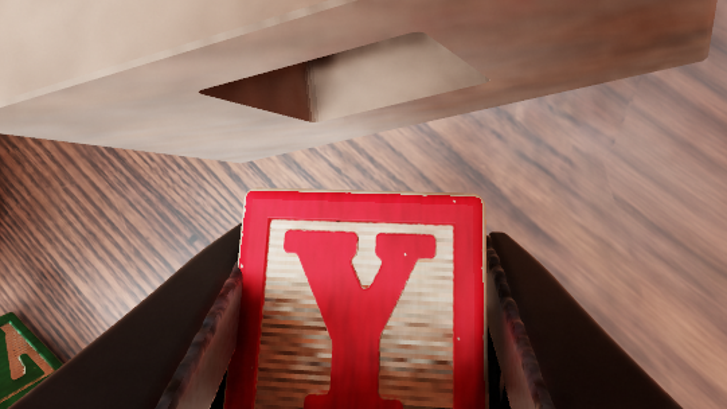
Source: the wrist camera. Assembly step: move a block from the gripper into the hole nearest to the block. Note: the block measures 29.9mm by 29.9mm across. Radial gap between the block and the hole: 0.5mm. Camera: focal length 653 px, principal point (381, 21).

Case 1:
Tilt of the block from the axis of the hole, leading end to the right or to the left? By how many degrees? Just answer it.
10 degrees right

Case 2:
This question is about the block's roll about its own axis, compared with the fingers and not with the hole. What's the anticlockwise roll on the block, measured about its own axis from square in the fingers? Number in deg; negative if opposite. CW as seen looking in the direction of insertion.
+6

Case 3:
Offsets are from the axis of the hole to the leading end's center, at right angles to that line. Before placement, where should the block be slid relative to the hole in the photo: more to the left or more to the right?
It should be slid more to the left.

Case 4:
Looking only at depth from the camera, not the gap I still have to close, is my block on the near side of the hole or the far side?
It's on the far side.

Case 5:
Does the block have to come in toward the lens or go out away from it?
in

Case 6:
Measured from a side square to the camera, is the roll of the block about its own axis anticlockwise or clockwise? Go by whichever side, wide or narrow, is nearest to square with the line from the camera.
anticlockwise

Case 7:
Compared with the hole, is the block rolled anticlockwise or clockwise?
clockwise

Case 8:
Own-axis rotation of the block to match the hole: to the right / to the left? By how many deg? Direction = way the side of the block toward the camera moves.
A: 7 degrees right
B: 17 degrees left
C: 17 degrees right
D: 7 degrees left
B
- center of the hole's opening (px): (356, 86)
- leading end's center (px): (377, 198)
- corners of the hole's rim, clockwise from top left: (193, 92), (420, 29), (492, 81), (314, 123)
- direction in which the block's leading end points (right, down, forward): [0.04, -0.94, 0.33]

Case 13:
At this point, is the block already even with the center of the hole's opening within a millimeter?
no
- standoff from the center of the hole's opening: 14.5 mm
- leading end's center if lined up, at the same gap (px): (370, 193)
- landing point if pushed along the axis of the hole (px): (364, 99)
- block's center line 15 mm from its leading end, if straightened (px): (392, 312)
